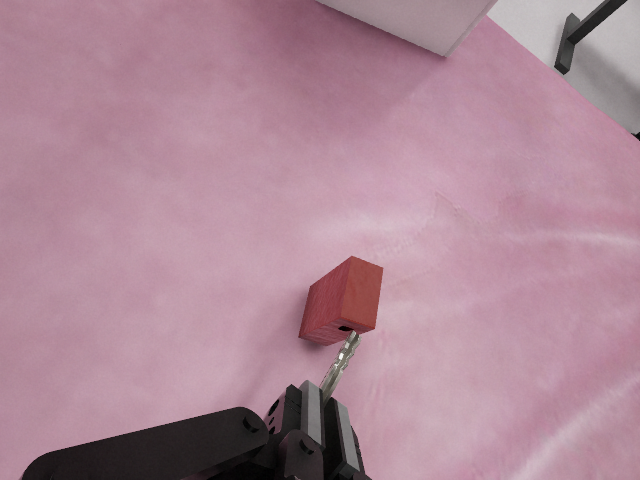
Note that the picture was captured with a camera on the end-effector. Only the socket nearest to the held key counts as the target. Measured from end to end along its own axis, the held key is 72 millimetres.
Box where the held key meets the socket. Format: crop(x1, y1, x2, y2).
crop(290, 300, 400, 410)
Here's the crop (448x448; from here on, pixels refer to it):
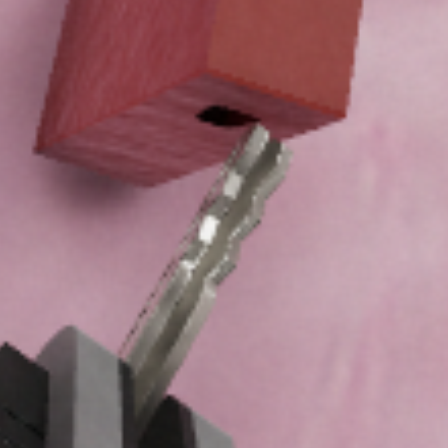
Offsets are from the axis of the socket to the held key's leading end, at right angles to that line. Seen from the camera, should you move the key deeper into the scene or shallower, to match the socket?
Deeper
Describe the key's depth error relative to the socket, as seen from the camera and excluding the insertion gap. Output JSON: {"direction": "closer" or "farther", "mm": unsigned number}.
{"direction": "closer", "mm": 6.5}
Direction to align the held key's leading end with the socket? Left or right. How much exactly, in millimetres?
Left, 4.9 mm
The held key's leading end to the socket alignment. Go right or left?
Left
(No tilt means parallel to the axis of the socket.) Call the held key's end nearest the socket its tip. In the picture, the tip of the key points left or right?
right
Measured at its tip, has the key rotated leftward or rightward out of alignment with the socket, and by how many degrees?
Rightward, 19°
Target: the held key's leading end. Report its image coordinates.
(268, 134)
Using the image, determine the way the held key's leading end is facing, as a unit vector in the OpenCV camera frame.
[0.51, -0.76, 0.41]
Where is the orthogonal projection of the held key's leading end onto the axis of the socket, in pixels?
(220, 142)
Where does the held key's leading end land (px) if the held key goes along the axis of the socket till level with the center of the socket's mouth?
(272, 109)
